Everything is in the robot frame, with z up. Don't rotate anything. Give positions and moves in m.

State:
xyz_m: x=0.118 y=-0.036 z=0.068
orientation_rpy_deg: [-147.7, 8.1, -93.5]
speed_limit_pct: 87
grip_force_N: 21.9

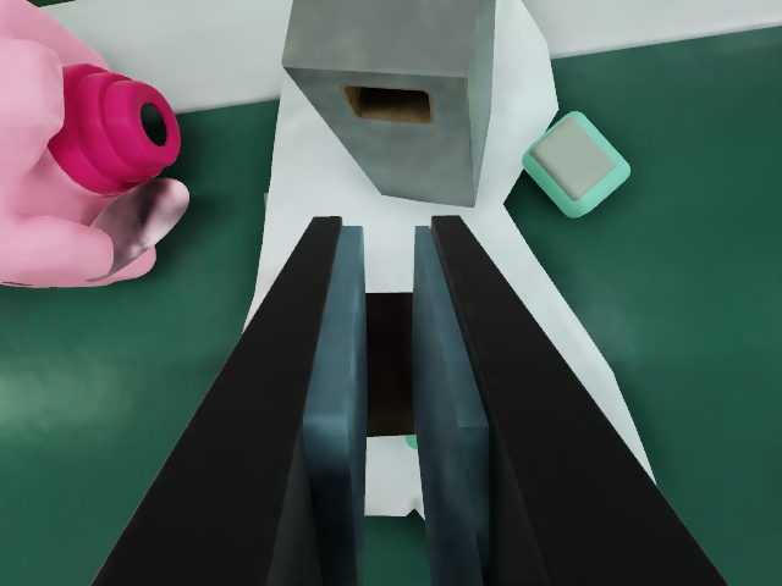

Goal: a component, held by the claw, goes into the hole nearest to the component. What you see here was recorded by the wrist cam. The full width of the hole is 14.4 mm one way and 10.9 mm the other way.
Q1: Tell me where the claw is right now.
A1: x=0.118 y=-0.036 z=0.068
